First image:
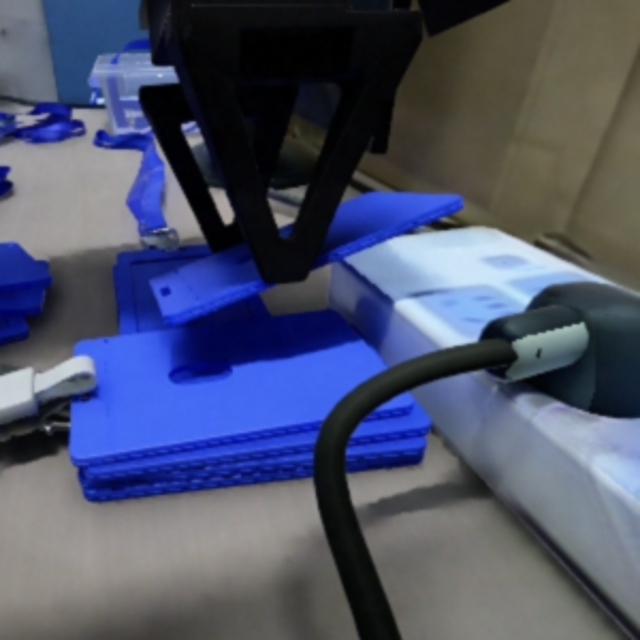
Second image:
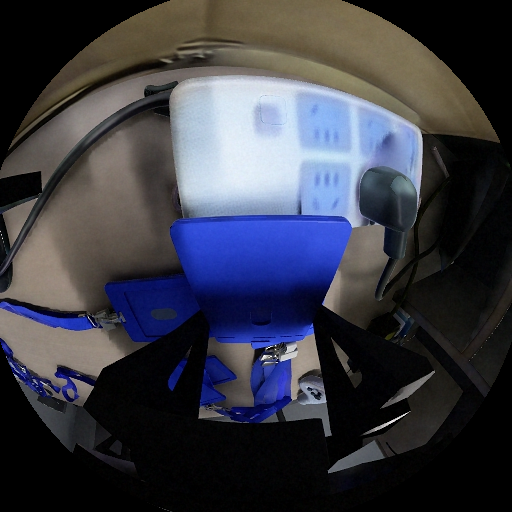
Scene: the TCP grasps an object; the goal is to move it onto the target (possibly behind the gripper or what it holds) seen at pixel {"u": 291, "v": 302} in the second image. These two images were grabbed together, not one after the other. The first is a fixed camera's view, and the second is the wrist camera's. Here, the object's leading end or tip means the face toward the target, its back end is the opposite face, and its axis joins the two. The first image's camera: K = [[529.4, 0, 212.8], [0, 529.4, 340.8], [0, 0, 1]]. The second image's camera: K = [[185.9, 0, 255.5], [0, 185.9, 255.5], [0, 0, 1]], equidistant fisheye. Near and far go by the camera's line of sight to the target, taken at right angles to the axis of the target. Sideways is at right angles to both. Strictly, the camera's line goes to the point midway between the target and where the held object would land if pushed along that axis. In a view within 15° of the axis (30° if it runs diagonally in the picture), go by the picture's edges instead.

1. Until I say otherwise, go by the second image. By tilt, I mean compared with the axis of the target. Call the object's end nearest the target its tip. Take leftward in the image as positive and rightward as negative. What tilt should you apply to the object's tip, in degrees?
18.1°
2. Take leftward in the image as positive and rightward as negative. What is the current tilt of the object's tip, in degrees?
-18.1°
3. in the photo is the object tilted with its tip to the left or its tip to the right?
right
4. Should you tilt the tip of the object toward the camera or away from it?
away
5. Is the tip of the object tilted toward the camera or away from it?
toward
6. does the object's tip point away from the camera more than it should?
no
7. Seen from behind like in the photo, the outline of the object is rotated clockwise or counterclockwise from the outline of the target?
counterclockwise
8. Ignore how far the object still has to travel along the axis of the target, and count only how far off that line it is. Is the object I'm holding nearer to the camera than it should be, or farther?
It's nearer than it should be.
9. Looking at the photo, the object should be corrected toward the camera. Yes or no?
No
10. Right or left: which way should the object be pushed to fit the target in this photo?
It should be pushed to the right.
